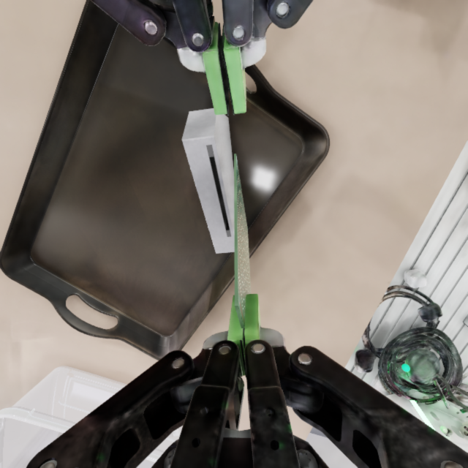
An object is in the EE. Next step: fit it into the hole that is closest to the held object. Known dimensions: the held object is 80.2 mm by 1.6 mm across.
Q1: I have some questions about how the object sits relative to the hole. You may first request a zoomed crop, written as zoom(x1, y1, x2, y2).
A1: zoom(100, 90, 360, 350)
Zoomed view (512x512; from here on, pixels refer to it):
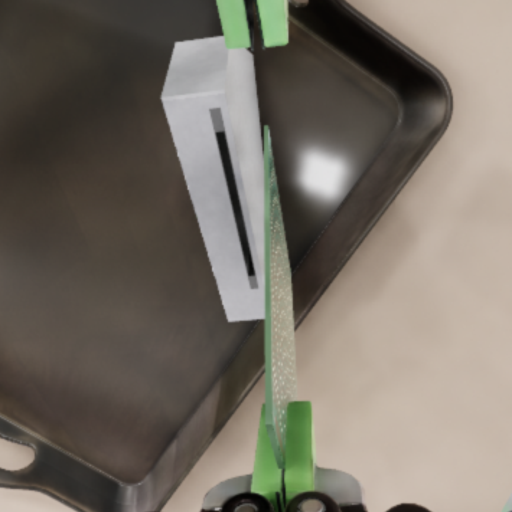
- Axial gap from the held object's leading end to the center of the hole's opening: 5.2 mm
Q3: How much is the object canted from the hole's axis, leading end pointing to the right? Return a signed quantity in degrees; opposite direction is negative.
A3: 0
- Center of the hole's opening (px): (238, 213)
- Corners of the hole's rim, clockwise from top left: (215, 132), (224, 131), (255, 275), (248, 276)
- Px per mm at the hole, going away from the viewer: 1.7
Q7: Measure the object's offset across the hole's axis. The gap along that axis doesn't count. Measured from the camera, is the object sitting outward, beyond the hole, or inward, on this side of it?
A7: Inward
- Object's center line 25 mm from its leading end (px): (280, 250)
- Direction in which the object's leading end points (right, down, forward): [0.00, -0.73, 0.68]
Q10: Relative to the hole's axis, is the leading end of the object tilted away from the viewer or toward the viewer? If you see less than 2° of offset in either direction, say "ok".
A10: ok
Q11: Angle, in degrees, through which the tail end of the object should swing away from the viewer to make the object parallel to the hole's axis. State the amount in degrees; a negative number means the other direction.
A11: +1
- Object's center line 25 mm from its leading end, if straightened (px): (280, 250)
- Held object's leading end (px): (279, 209)
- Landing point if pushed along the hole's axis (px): (279, 201)
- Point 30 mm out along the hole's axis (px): (235, 261)
